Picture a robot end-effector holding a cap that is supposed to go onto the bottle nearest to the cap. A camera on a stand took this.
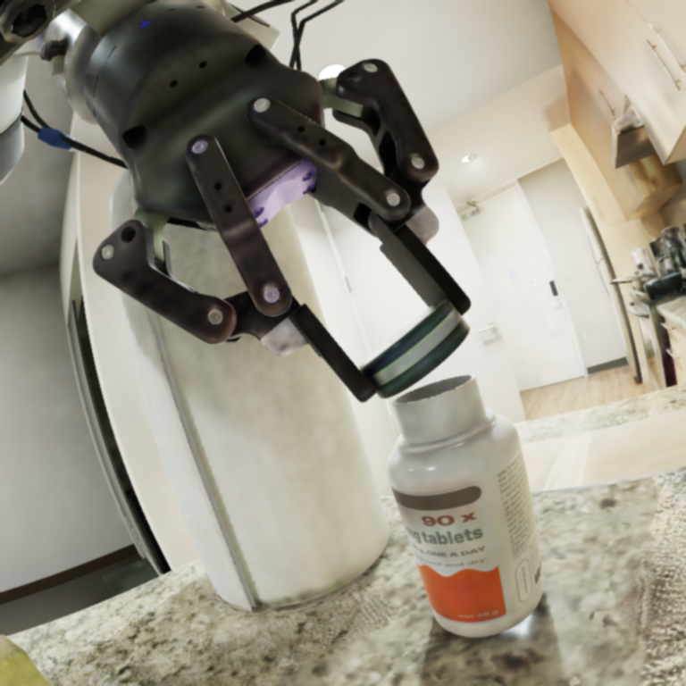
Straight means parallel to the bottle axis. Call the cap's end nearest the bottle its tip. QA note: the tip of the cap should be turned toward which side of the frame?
Left

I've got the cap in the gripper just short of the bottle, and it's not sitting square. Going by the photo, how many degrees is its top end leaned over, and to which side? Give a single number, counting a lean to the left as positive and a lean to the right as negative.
20°

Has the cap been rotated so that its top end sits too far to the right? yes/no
no

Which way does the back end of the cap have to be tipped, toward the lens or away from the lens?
Away from the lens

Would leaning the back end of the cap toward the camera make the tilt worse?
Yes

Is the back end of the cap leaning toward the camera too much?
Yes
